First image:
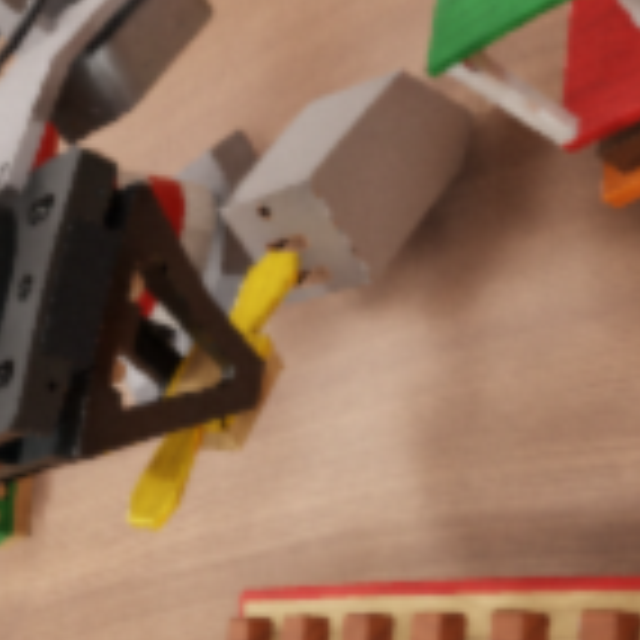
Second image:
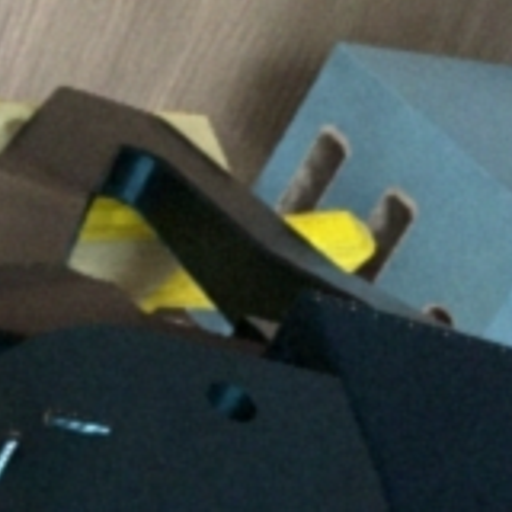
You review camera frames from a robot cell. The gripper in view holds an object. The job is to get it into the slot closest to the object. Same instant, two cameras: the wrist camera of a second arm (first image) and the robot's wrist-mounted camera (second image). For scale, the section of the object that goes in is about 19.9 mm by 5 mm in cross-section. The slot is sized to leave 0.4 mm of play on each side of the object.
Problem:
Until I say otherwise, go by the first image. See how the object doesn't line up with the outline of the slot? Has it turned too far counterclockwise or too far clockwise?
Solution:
clockwise

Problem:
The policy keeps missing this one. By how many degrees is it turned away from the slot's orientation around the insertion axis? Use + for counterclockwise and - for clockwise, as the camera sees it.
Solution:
-19°

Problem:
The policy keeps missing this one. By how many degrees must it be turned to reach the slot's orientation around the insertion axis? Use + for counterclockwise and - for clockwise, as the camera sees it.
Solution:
19°

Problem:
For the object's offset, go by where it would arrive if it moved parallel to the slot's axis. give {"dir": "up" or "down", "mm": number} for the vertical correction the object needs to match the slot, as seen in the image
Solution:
{"dir": "up", "mm": 1.7}

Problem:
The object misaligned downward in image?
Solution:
Yes

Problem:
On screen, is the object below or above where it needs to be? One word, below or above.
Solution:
below

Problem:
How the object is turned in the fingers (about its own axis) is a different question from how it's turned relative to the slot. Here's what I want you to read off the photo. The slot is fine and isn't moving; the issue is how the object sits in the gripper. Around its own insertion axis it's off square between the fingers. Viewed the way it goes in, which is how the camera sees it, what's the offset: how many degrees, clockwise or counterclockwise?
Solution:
18 degrees clockwise

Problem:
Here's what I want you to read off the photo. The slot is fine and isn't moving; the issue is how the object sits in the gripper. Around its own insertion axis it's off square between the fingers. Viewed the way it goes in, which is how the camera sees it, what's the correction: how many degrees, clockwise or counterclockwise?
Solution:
18 degrees counterclockwise

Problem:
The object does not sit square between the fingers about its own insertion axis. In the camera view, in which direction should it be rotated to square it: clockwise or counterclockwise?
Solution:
Counterclockwise

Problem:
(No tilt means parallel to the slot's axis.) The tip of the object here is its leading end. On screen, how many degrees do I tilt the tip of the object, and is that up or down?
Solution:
4°, down

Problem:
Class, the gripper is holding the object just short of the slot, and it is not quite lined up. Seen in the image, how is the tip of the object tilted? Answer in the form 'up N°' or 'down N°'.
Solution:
up 4°

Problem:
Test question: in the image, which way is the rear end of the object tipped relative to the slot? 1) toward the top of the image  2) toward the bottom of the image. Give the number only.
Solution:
2
